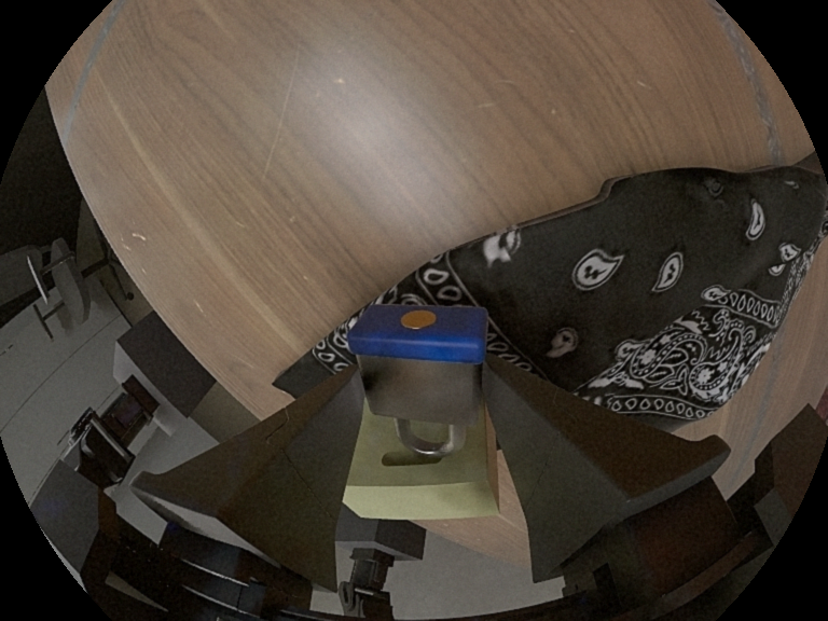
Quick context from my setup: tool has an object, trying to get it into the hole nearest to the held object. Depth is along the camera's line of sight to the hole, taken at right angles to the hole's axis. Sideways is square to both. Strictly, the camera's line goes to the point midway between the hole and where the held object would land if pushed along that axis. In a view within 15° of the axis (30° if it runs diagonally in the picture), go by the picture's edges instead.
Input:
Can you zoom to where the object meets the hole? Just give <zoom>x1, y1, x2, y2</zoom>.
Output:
<zoom>240, 240, 550, 550</zoom>
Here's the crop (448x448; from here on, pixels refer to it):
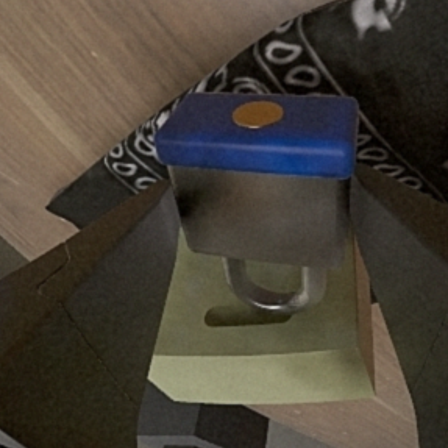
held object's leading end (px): (277, 309)
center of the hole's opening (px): (247, 314)
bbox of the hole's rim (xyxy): [204, 301, 293, 327]
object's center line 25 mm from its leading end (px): (272, 258)
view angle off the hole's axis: 39°
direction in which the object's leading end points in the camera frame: [0.10, 0.88, 0.46]
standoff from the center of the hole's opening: 5.7 mm
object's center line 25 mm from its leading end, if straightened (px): (251, 261)
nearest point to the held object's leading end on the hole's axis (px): (241, 305)
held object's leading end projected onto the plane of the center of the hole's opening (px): (282, 318)
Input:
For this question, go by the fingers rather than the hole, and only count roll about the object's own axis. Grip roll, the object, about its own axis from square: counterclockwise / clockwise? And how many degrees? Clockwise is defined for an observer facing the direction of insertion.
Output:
15° clockwise
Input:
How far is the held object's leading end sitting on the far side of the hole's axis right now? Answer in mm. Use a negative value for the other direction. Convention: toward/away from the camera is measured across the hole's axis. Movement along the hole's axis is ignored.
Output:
-8.7
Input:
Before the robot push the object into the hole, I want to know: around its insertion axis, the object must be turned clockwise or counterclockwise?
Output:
Counterclockwise
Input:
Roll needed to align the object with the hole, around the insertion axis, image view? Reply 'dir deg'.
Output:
ccw 7
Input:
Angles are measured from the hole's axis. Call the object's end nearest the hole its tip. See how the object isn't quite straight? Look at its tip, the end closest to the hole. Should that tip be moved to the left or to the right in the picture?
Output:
Right
